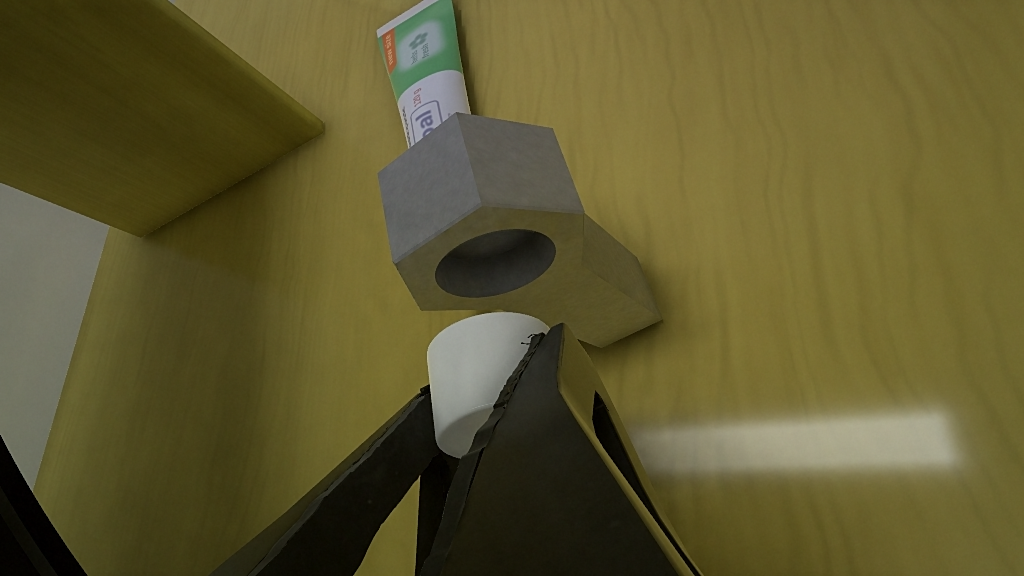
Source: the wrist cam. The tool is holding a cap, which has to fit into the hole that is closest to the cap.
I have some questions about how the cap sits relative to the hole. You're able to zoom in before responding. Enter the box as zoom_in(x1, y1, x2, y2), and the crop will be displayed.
zoom_in(280, 150, 620, 490)
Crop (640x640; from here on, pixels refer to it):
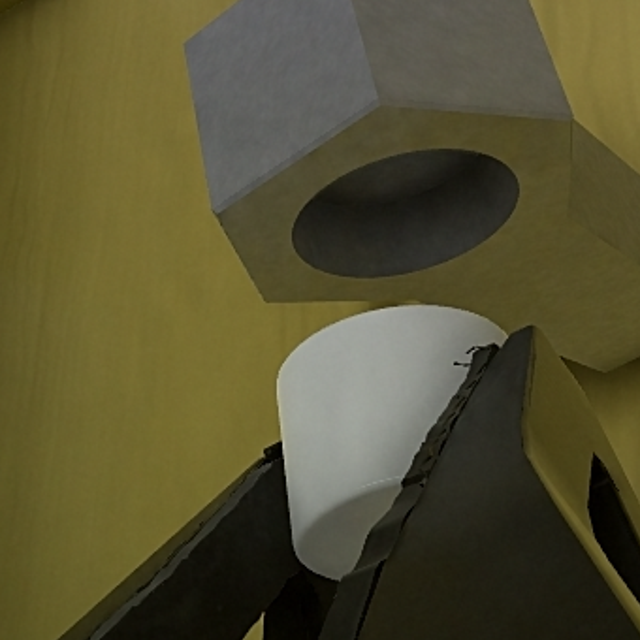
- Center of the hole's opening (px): (407, 219)
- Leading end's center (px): (397, 374)
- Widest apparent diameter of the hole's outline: 234 px
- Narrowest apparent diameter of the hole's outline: 117 px
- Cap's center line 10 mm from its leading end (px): (410, 458)
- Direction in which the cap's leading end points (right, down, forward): [-0.16, -0.78, 0.61]
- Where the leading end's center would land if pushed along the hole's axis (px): (360, 228)
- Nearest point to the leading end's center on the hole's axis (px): (446, 362)

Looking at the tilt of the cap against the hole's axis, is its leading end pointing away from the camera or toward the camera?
Away

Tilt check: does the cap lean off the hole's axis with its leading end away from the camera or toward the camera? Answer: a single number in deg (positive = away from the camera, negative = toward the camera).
10

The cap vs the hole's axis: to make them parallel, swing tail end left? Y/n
No

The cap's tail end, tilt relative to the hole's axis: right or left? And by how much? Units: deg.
Left, 4 deg
